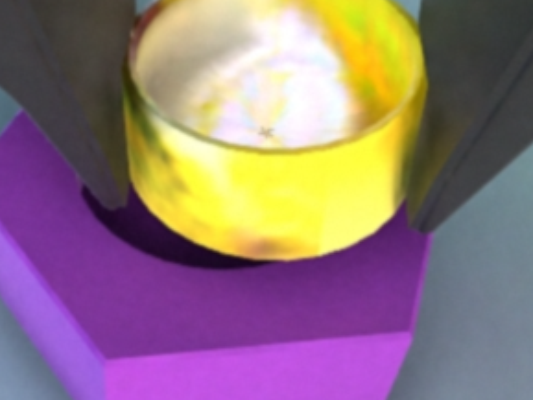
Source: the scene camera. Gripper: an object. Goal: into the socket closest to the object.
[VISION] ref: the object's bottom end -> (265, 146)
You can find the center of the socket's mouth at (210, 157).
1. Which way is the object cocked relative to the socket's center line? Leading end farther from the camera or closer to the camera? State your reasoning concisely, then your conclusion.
Leading end at (265, 146)
10 mm back along its center line: (268, 94)
If it were straight, that would be at (273, 91)
The difference has a component of 3.1 px closer to the camera
At about 4.96 px/mm, that's 3.1 / 4.96 = 0.6 mm
Its top leans asin(0.6 / 10) = 3° that way, so its leading end points farther from the camera
=> Farther

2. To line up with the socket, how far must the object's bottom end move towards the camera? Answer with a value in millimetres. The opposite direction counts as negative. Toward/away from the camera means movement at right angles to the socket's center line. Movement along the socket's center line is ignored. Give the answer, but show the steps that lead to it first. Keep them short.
Leading end at (265, 146), socket at (210, 157)
Gap along the axis ≈ 5.8 mm
Pushed straight in, it lands at (260, 176)
Its miss has a component of 12.0 px closer to the camera
Scale that way ≈ 4.92 px/mm
Offset = 12.0 / 4.92 = 2.4 mm
=> -2.4

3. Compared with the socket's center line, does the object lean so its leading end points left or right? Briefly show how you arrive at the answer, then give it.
Leading end at (265, 146)
10 mm back along its center line: (268, 94)
If it were straight, that would be at (273, 91)
The difference has a component of 5.1 px left
At about 7.92 px/mm, that's 5.1 / 7.92 = 0.6 mm
Its top leans asin(0.6 / 10) = 3° that way, so its leading end points right
=> Right
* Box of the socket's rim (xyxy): [74, 72, 350, 269]
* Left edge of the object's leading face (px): (127, 136)
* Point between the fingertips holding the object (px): (256, 176)
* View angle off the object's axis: 43°
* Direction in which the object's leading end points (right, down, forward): [0.10, 0.71, 0.70]
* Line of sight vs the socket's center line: 45°
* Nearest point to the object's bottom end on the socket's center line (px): (213, 128)
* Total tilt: 5°
